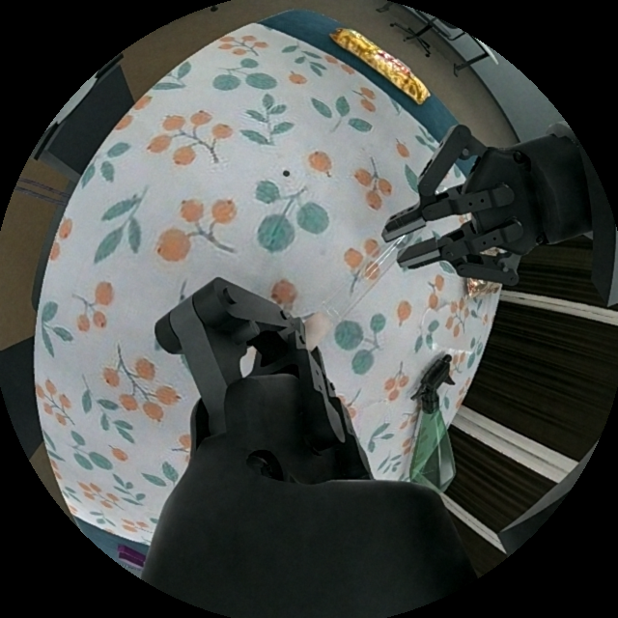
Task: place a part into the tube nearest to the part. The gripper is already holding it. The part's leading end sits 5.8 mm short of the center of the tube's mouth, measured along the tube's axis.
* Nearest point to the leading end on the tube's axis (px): (325, 318)
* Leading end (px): (325, 318)
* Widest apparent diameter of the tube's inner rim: 24 px
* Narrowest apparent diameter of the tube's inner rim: 5 px
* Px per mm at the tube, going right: 1.4
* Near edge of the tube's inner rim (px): (333, 310)
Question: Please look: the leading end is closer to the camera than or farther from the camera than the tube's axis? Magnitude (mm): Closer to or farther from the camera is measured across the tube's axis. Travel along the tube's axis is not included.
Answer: Can't tell exactly from this view: somewhere between 8 mm closer and 6 mm farther. A closer look or another angle would help.
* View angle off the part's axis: 72 deg
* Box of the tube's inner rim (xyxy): [322, 303, 340, 320]
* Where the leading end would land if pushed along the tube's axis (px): (330, 313)
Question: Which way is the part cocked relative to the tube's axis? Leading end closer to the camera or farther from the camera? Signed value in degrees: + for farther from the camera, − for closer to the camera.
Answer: 7
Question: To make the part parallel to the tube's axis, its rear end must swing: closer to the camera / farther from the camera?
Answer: Farther
